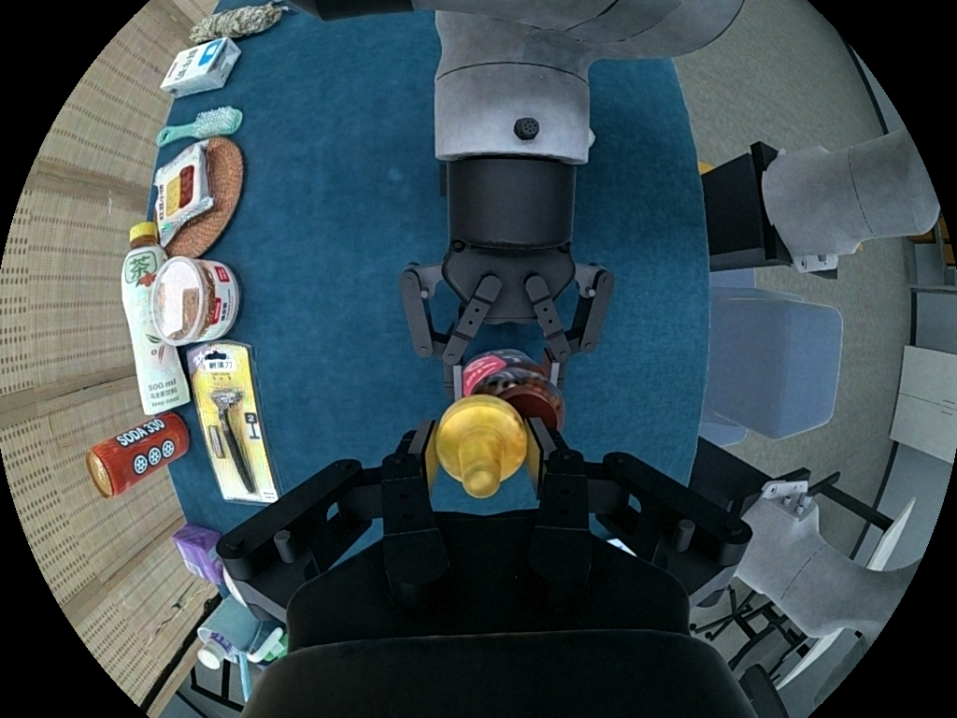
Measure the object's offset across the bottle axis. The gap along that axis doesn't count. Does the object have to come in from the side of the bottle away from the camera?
No
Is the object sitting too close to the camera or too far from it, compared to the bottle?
Too close
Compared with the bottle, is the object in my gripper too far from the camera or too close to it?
It's too close to the camera.
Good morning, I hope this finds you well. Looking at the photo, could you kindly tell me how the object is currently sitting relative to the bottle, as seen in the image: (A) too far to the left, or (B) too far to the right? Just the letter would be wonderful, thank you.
A
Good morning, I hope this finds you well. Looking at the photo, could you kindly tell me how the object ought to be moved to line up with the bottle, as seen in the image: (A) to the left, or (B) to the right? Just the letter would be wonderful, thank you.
B
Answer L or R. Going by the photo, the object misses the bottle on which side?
L
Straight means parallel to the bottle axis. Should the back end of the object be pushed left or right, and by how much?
Right, 3°
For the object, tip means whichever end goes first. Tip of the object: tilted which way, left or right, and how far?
3° to the right
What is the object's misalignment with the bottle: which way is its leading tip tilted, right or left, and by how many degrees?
Right, 3 degrees
